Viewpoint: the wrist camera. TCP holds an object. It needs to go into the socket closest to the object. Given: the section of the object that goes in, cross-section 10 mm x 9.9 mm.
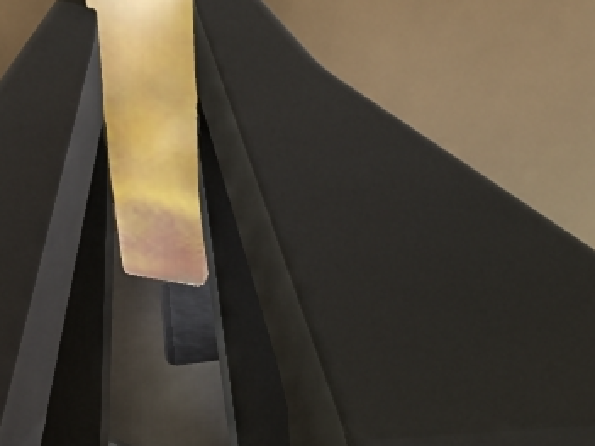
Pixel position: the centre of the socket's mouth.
(219, 316)
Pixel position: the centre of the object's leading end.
(172, 256)
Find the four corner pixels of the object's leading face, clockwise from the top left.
(141, 224), (218, 228), (206, 290), (125, 285)
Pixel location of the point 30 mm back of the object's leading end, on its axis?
(155, 17)
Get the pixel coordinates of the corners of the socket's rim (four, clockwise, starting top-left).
(158, 281), (269, 270), (285, 354), (166, 366)
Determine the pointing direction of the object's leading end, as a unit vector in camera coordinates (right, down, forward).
[0.04, 0.84, 0.55]
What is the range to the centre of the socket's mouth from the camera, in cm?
14.3 cm
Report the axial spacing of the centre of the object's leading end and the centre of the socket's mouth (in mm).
13 mm
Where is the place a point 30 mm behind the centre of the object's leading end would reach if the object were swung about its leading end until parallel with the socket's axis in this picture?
(153, 20)
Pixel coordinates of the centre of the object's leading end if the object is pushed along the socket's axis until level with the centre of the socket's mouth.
(179, 339)
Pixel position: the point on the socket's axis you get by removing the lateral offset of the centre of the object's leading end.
(215, 234)
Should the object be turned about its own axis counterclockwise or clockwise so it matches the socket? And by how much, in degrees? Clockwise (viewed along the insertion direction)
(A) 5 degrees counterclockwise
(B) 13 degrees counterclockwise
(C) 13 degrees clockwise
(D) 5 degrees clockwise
B
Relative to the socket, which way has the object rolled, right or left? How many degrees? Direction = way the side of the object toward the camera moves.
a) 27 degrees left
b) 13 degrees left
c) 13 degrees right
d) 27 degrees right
b
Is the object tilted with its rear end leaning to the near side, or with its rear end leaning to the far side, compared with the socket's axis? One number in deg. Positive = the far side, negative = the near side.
1
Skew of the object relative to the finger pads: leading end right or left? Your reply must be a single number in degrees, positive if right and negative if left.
1
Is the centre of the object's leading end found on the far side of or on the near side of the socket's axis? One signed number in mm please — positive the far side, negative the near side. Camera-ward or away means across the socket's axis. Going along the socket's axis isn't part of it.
-3
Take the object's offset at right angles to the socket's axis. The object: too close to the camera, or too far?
Too close
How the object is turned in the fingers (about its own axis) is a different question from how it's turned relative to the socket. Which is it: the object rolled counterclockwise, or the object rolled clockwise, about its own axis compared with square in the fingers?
Clockwise
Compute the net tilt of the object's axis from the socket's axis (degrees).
1 degree
